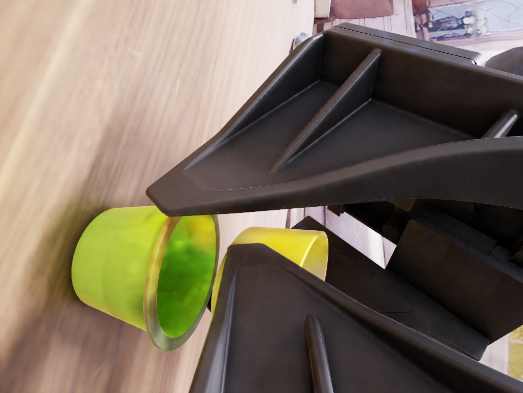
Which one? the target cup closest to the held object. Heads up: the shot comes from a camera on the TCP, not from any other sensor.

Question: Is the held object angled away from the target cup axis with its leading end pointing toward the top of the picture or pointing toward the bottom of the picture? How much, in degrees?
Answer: 9° up

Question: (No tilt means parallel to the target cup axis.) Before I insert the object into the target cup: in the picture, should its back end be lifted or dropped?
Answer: Lifted
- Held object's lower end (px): (242, 277)

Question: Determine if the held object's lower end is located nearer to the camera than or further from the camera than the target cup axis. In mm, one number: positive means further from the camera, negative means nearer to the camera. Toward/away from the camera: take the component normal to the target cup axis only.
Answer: +12.2

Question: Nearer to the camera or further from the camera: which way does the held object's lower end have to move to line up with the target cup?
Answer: Nearer

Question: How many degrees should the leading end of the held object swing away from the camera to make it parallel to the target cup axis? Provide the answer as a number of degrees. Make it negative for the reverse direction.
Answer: -11

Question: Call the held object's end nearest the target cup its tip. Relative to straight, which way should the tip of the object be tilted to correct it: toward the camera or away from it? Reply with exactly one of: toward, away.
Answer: toward

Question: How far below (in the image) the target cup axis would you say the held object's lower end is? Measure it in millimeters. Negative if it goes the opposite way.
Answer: +0.2
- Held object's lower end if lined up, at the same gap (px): (234, 275)
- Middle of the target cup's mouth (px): (193, 268)
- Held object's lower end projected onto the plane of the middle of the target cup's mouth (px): (204, 271)
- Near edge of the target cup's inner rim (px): (162, 263)
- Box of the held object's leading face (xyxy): [209, 226, 265, 332]
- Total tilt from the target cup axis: 14°
